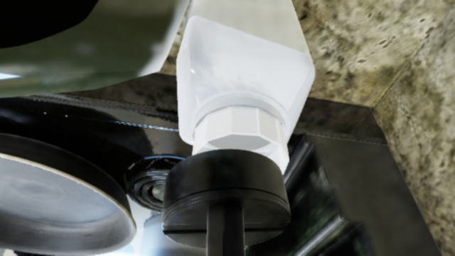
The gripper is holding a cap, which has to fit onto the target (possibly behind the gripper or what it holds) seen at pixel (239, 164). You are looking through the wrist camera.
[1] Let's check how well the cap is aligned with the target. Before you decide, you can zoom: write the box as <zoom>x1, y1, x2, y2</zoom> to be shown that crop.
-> <zoom>100, 26, 330, 256</zoom>
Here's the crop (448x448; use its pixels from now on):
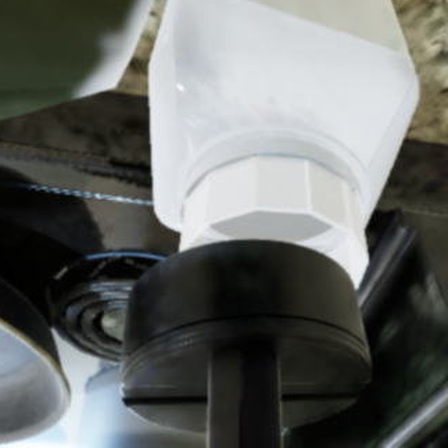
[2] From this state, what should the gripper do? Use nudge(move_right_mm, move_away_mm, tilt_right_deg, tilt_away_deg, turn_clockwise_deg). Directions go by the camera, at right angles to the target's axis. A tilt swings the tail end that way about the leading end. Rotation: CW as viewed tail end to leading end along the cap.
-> nudge(7.6, 0.0, -5, -1, 0)
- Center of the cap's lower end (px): (242, 305)
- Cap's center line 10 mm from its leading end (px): (244, 343)
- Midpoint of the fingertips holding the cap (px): (246, 369)
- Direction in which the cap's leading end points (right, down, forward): [-0.06, -0.75, 0.66]
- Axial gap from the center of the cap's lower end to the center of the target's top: 11.0 mm
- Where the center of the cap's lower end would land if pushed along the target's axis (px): (243, 268)
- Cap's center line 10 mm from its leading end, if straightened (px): (240, 343)
